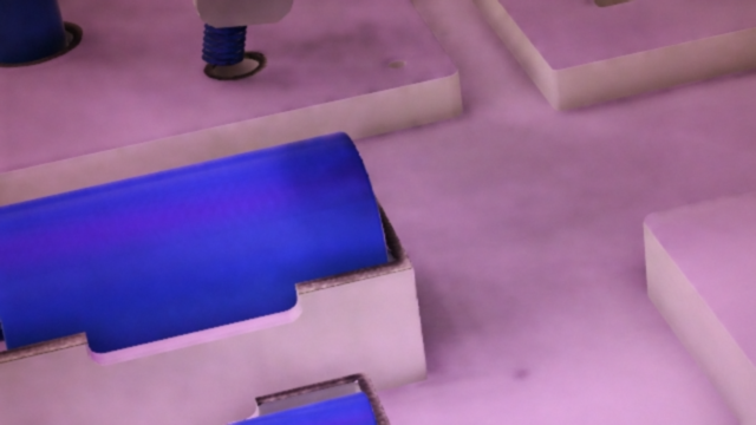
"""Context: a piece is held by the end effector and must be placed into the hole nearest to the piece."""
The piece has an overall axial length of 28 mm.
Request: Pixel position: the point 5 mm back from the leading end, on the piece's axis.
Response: [224, 34]
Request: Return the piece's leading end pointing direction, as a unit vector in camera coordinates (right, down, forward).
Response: [-0.11, 0.89, 0.45]
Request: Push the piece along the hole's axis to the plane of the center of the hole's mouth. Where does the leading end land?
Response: [225, 75]
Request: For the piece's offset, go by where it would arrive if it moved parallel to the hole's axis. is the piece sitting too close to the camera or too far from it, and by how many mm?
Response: too close to the camera, 3.6 mm
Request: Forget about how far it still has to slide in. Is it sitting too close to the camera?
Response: Yes
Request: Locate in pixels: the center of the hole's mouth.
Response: [235, 65]
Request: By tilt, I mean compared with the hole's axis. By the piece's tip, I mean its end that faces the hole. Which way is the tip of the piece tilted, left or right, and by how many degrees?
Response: Left, 14 degrees
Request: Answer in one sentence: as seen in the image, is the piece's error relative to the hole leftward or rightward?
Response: Its error is leftward.
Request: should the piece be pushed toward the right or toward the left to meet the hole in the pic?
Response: toward the right
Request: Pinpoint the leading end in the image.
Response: [222, 58]
